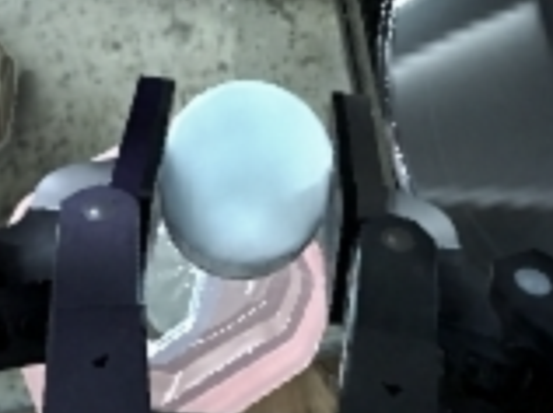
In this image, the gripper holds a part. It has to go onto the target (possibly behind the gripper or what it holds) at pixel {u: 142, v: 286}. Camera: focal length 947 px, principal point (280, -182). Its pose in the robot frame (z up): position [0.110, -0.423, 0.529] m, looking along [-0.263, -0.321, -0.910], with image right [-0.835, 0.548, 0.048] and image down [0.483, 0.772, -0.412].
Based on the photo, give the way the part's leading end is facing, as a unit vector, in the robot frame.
[0.06, 0.05, -1.00]

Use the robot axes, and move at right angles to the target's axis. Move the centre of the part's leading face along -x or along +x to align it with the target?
+x

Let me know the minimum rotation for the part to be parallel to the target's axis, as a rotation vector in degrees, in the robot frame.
[-3, 3, 0]

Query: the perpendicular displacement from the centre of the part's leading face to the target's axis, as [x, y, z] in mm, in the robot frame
[27.2, 3.4, 0.0]
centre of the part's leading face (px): (243, 188)
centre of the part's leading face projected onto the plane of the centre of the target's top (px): (241, 197)

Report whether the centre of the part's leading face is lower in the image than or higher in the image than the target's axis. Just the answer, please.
higher

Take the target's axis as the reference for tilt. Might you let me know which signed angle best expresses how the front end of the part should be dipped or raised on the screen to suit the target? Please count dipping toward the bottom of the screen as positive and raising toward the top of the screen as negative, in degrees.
-4°

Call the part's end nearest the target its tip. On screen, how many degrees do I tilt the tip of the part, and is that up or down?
4°, up
